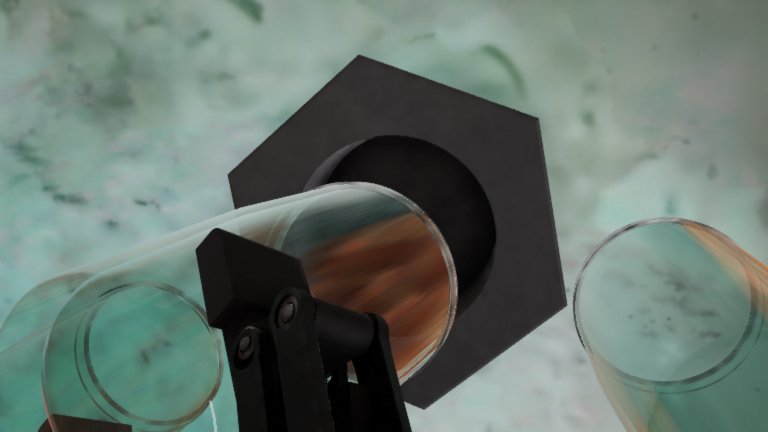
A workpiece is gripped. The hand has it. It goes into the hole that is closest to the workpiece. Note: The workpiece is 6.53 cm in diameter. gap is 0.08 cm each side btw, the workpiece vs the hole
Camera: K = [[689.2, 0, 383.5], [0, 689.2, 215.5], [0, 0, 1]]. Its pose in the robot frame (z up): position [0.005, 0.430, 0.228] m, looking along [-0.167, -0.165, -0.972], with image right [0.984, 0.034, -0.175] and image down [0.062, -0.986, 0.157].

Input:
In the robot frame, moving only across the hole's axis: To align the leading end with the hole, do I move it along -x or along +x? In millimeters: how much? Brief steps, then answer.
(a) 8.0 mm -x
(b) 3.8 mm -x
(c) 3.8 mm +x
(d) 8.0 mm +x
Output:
Move right ≈ 8.4 mm, along [1.00, 0.03, 0.00]
Move toward the bottom of the picture ≈ -12.8 mm, along [0.03, -1.00, 0.00]
x: 8.4 × 1.0 + -12.8 × 0.03 = 8.0 mm
Answer: d
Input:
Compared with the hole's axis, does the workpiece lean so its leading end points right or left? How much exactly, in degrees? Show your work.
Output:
Leading end at (360, 282)
50 mm back along its center line: (277, 326)
If it were straight, that would be at (318, 333)
The difference has a component of 43.2 px left
At about 3.88 px/mm, that's 43.2 / 3.88 = 11.1 mm
Its tail end leans asin(11.1 / 50) = 13° that way, so its leading end points right
Answer: right, 13 deg
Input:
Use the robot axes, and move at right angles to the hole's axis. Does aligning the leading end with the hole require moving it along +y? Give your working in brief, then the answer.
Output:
Move right ≈ 8.4 mm, along [1.00, 0.03, 0.00]
Move toward the bottom of the picture ≈ -12.8 mm, along [0.03, -1.00, 0.00]
y: 8.4 × 0.03 + -12.8 × -1.0 = 13.1 mm
Answer: yes
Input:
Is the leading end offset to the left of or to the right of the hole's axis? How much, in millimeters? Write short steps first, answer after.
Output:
Leading end at (360, 282), hole at (392, 238)
Gap along the axis ≈ 9.8 mm
Pushed straight in, it lands at (367, 275)
Its miss has a component of 25.3 px left
Scale that way ≈ 3.0 px/mm
Offset = 25.3 / 3.0 = 8.4 mm
Answer: left, 8.4 mm
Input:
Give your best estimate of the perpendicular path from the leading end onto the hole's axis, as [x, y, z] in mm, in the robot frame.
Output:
[8.0, 13.0, 0.0]
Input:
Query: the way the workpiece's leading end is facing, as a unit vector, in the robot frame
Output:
[0.22, -0.01, -0.97]
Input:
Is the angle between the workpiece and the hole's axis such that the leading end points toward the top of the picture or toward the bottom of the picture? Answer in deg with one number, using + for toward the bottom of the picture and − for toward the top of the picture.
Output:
1
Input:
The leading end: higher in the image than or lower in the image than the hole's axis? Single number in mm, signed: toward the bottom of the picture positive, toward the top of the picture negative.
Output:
12.8
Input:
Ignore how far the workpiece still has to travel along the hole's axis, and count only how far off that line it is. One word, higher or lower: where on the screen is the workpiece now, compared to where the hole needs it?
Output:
lower
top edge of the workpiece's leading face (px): (361, 181)
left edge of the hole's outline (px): (293, 235)
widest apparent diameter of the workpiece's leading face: 204 px
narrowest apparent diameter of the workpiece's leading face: 179 px
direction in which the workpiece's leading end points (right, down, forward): [0.39, -0.13, 0.91]
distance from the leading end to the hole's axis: 15.3 mm
